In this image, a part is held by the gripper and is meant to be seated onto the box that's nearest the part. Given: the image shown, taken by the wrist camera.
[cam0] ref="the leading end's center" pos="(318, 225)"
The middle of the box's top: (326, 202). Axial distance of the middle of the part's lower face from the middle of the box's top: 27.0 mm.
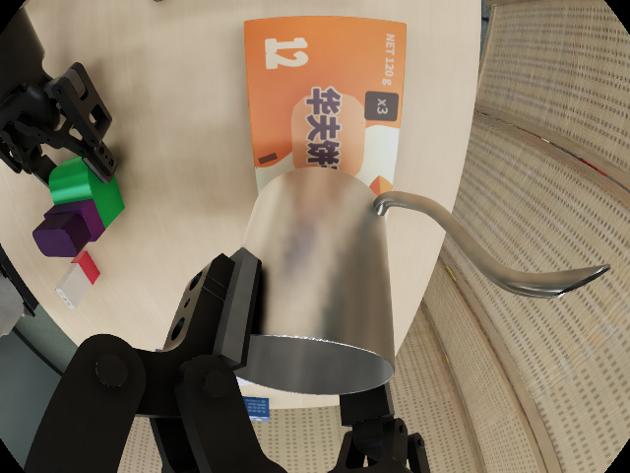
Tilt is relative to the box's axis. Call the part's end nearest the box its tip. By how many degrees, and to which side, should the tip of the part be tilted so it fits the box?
10.0° to the left
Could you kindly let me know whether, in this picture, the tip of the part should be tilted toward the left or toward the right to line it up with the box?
The tip should be tilted toward the left.
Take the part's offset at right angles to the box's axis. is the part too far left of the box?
yes
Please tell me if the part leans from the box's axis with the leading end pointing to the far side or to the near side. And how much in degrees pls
4.8 deg to the near side
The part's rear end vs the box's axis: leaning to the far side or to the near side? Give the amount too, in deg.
4.8 deg to the far side
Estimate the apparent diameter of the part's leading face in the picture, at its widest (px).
130
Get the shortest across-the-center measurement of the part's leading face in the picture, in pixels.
102
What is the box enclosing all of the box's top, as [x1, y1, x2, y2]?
[242, 18, 407, 314]
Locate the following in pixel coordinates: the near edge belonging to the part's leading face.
(304, 166)
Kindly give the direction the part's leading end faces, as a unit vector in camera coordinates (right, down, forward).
[0.08, -0.67, 0.74]
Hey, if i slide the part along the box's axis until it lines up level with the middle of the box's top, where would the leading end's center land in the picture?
(314, 201)
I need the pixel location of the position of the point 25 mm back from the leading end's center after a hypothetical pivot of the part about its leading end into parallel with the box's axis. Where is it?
(322, 254)
